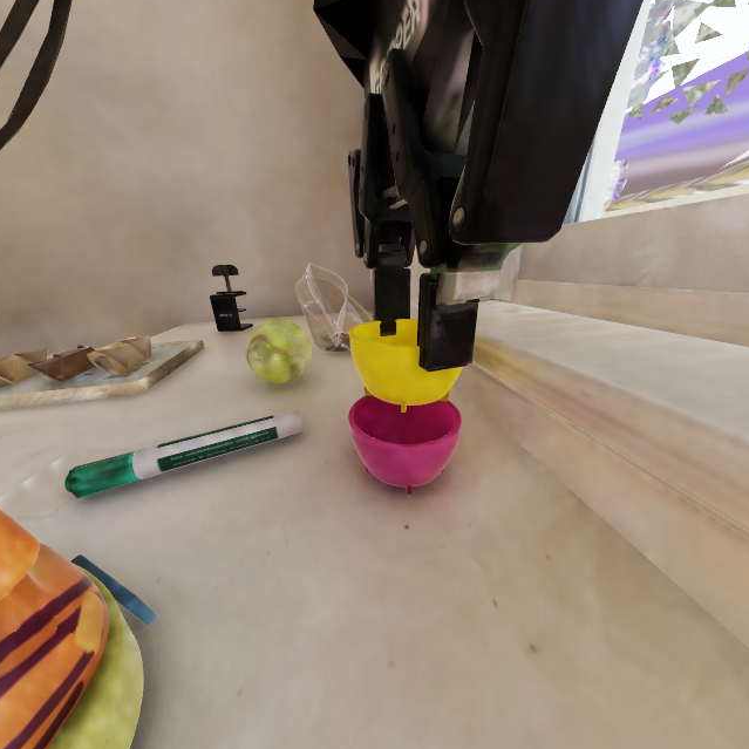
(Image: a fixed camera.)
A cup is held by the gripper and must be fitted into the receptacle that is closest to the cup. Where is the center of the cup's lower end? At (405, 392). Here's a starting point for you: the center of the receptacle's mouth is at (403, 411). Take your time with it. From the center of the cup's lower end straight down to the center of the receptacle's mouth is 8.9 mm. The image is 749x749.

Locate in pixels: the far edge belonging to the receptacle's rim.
(403, 389)

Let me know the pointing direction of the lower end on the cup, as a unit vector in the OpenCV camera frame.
[0.01, 0.94, 0.34]

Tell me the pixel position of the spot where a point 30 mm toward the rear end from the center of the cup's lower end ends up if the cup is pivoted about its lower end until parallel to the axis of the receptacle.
(406, 338)

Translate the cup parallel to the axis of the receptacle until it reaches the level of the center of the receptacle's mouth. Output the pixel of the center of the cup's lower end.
(405, 406)

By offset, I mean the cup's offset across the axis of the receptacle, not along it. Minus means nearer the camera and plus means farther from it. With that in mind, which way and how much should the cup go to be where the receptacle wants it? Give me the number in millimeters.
-5.6 mm

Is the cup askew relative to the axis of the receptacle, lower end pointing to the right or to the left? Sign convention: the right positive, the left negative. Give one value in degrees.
-1
